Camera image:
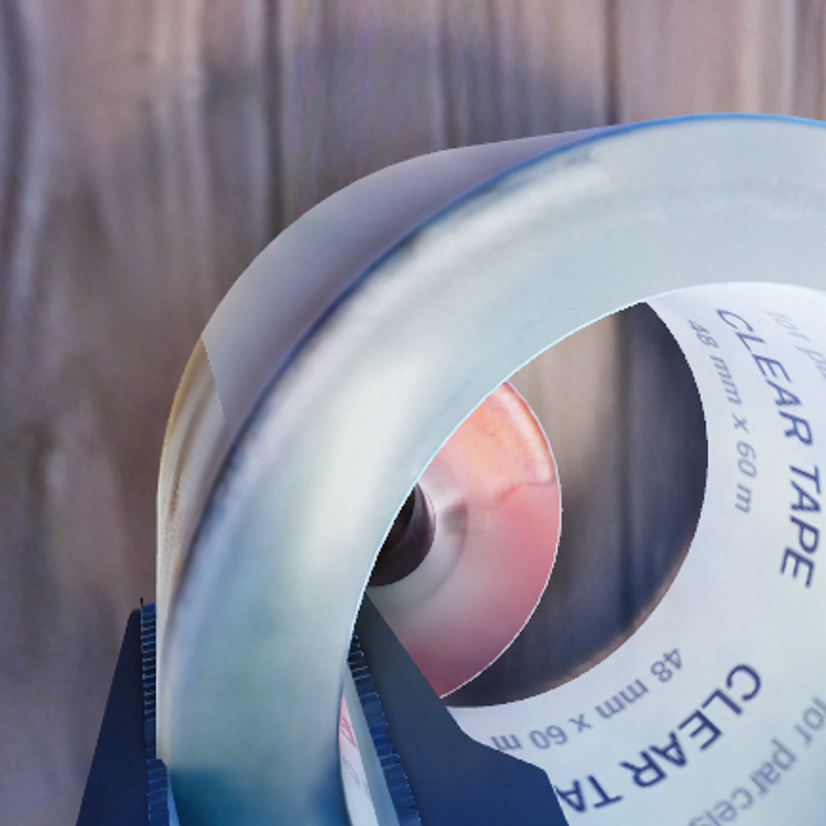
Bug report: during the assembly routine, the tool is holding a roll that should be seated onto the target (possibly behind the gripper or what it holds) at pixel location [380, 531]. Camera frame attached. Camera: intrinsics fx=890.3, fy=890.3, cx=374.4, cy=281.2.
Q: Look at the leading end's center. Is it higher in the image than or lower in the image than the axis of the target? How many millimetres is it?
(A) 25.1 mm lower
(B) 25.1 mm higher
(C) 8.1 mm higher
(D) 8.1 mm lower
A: C
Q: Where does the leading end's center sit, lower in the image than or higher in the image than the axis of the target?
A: Higher
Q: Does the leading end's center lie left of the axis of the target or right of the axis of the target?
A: Right
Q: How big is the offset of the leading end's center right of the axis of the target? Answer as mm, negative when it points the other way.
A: 20.7
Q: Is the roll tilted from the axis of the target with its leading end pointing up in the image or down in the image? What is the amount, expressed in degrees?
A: Up, 1°
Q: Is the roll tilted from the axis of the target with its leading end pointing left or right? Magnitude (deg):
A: Left, 1°
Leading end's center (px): (499, 481)
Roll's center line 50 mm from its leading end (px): (654, 613)
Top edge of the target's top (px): (380, 335)
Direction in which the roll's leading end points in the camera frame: [-0.23, -0.10, 0.97]
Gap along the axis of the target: 2.6 mm
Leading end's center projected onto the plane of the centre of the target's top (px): (494, 477)
